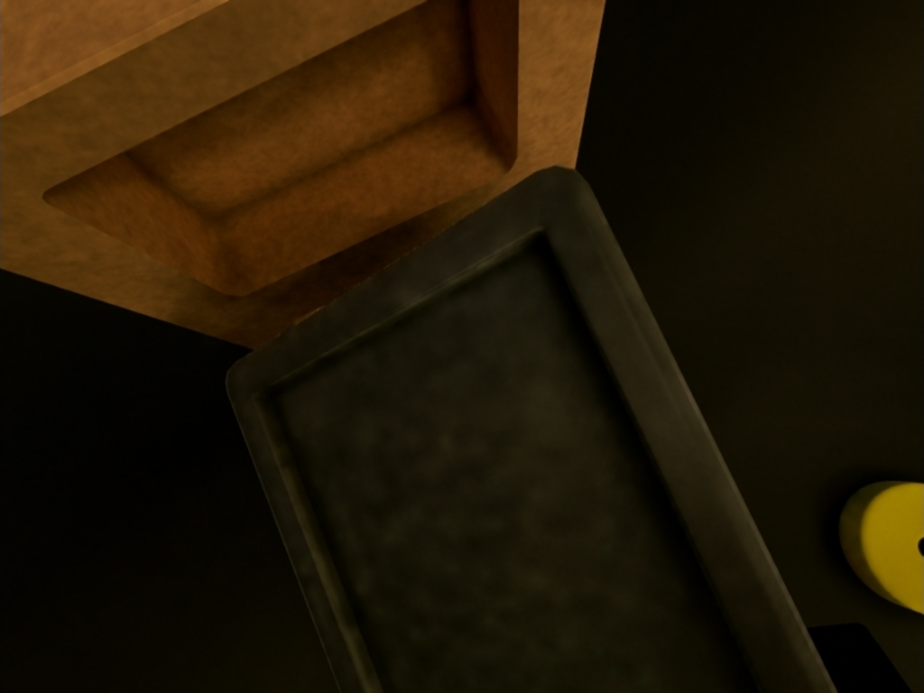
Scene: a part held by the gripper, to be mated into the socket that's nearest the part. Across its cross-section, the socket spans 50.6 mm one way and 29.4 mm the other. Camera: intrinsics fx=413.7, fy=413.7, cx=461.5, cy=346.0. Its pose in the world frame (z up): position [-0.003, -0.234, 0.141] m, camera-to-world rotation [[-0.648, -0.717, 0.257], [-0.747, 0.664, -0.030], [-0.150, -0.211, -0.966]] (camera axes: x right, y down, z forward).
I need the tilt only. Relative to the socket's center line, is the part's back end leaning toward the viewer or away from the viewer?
Away
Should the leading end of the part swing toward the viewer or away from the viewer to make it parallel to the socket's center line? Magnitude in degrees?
Away, 7°
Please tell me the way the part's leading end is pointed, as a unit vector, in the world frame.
[0.94, -0.32, 0.13]
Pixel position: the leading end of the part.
(417, 293)
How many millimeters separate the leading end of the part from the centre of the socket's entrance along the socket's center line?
14.8 mm
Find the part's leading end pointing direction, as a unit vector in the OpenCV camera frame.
[-0.39, -0.91, 0.13]
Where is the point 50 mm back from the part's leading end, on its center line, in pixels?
(570, 663)
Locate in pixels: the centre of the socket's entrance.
(335, 178)
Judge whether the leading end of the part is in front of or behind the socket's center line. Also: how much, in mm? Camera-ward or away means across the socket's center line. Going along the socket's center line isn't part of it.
Behind, 8.3 mm
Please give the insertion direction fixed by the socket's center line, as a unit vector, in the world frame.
[0.95, -0.31, 0.00]
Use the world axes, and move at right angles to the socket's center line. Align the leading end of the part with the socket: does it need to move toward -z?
No
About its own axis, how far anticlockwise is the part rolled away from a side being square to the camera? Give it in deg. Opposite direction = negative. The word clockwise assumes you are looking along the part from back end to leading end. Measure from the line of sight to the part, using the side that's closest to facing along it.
26
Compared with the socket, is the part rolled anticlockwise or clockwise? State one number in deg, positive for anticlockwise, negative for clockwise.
20
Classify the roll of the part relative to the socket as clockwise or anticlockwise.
Anticlockwise
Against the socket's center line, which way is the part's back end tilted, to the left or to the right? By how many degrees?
0°
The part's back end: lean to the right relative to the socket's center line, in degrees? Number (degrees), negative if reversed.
0
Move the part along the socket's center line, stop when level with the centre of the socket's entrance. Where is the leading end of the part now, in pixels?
(381, 206)
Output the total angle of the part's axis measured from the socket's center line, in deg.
7°
